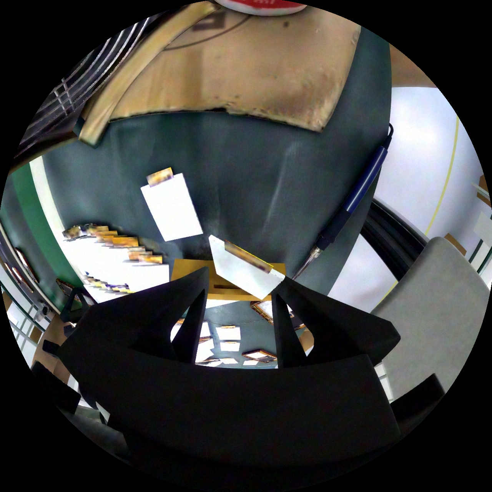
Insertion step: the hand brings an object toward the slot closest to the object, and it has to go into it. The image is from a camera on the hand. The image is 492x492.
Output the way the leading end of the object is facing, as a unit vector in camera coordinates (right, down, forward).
[-0.09, 0.44, 0.89]
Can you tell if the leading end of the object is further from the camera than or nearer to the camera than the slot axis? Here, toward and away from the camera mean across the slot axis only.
nearer
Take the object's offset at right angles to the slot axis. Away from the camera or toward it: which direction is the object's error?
Toward the camera.
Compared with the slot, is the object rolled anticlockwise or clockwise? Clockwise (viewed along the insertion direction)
clockwise
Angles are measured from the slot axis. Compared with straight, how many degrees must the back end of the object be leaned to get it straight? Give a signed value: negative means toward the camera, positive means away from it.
+6°
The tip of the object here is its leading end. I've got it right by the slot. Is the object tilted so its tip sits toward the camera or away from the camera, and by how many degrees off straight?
Tip away from the camera, 6°
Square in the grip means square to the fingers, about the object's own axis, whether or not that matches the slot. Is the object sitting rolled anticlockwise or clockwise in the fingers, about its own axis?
clockwise
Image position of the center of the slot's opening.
(238, 287)
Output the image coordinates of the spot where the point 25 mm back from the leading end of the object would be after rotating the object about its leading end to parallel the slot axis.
(241, 273)
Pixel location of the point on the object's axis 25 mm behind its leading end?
(241, 277)
